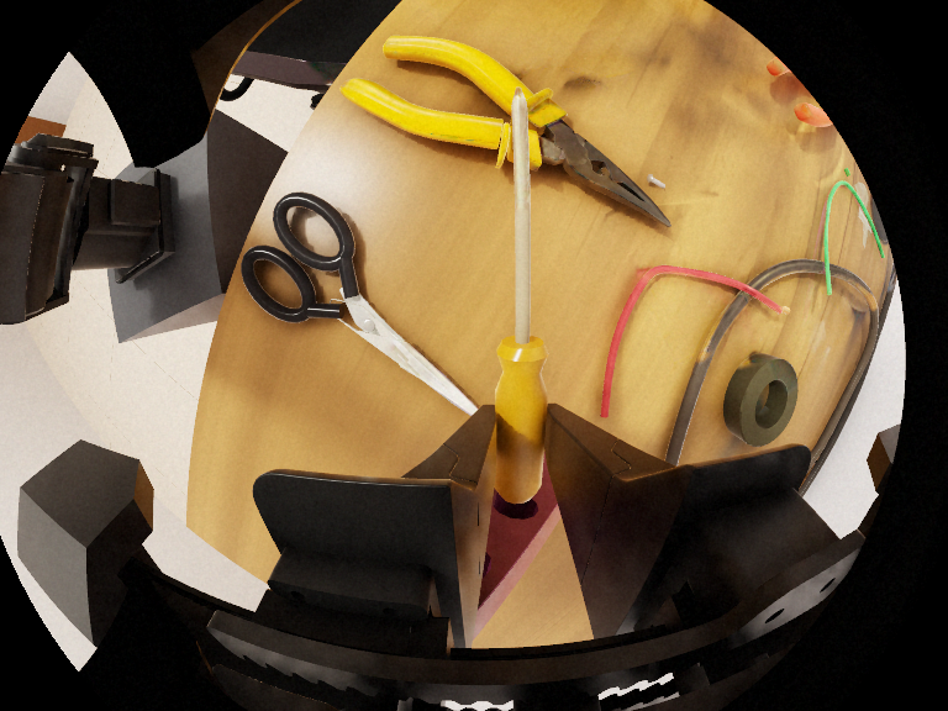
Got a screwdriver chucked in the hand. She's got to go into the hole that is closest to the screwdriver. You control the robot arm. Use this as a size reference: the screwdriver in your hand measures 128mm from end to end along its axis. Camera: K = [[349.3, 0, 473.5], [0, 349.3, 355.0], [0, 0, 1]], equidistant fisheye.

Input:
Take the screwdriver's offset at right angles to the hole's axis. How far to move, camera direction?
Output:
8 mm away from the camera.

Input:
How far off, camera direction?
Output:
8 mm too close to the camera.

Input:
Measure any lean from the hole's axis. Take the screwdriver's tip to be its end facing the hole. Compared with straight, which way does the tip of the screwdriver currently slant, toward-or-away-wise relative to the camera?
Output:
Away from the camera

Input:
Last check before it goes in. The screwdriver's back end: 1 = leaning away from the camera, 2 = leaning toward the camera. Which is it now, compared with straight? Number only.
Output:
2

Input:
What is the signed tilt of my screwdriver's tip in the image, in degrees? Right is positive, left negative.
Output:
8.5°

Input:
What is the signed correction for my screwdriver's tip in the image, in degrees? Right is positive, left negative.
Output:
-8.5°

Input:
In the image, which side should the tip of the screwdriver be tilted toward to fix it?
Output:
Left
